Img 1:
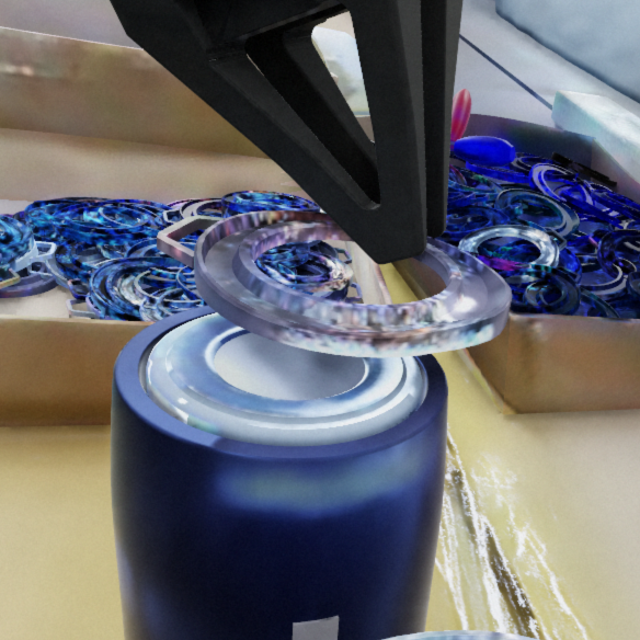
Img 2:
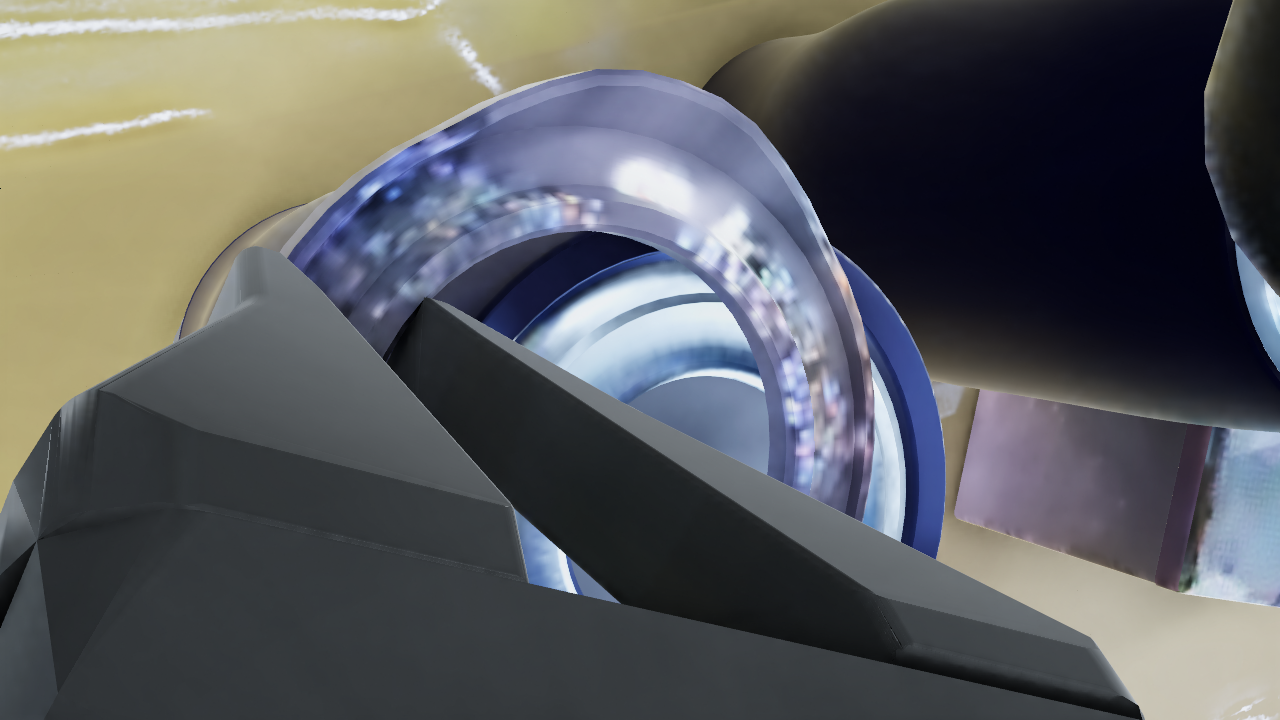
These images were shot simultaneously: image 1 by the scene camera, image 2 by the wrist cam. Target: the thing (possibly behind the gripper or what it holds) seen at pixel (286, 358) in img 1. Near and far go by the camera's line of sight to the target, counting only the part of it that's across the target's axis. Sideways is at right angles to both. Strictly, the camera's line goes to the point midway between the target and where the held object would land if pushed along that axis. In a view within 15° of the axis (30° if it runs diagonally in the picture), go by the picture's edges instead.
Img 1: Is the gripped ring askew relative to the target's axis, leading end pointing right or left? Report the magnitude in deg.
0°

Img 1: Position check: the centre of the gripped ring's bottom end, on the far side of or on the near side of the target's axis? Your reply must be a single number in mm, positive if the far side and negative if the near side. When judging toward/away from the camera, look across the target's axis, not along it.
21

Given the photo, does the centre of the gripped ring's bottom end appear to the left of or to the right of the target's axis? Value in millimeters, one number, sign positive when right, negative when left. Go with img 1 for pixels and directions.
12

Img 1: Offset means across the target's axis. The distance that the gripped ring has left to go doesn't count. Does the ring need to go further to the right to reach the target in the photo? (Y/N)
N

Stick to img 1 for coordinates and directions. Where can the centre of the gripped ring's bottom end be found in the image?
(343, 285)

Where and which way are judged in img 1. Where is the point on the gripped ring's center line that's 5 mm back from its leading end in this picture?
(344, 266)

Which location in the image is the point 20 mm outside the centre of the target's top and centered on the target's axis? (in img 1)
(288, 276)

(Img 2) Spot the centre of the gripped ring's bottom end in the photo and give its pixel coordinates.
(563, 474)

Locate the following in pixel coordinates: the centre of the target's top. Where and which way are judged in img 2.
(708, 527)

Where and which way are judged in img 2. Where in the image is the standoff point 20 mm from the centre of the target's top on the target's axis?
(798, 567)

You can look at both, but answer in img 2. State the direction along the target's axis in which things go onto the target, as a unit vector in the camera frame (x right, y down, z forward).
[-0.43, -0.11, 0.90]

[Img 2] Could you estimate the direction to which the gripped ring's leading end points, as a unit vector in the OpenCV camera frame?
[-0.43, -0.10, 0.90]

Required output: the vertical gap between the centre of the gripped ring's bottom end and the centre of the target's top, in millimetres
10 mm

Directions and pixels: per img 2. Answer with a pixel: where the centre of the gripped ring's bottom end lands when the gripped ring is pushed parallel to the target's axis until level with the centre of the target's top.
(529, 458)

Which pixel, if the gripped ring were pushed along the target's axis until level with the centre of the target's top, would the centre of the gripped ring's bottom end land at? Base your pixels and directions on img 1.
(341, 321)
